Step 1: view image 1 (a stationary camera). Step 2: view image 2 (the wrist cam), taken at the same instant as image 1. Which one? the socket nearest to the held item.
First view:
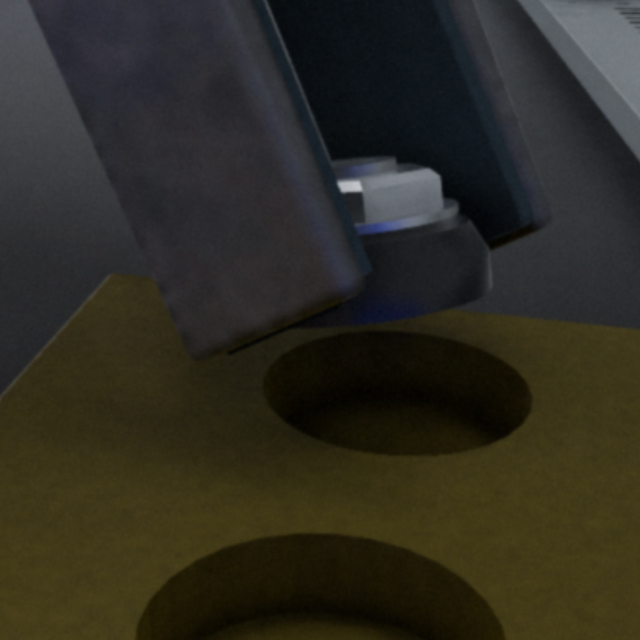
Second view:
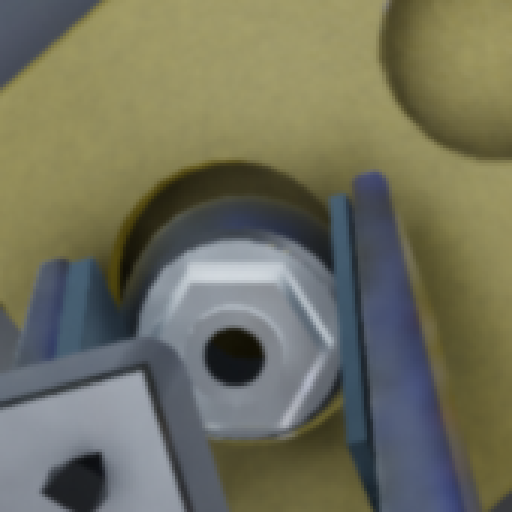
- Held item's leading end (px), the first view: (357, 298)
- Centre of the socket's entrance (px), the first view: (397, 387)
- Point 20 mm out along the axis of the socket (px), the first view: (408, 222)
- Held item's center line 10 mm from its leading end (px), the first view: (348, 209)
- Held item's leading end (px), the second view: (248, 314)
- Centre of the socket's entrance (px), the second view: (228, 280)
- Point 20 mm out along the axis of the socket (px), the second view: (213, 285)
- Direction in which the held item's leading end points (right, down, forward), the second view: [0.08, -0.18, 0.98]
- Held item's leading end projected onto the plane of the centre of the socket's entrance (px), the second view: (254, 310)
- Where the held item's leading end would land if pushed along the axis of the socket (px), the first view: (353, 382)
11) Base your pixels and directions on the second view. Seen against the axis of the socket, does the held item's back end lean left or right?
Left
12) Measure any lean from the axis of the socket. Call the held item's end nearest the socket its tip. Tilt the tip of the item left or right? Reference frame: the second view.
Left
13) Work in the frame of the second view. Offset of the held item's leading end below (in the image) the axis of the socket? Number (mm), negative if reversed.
3.7
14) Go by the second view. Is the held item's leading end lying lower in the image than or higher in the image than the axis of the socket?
Lower
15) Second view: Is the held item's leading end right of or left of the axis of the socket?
Right
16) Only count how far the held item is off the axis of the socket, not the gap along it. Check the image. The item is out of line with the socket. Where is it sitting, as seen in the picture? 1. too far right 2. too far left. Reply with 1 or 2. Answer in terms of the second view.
1
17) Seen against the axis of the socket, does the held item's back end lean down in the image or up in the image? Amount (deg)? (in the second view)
15.7° down
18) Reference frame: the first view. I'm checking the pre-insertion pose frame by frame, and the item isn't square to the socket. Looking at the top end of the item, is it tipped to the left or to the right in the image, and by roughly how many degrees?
To the left, about 9.1°
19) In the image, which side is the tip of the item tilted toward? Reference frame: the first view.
Right
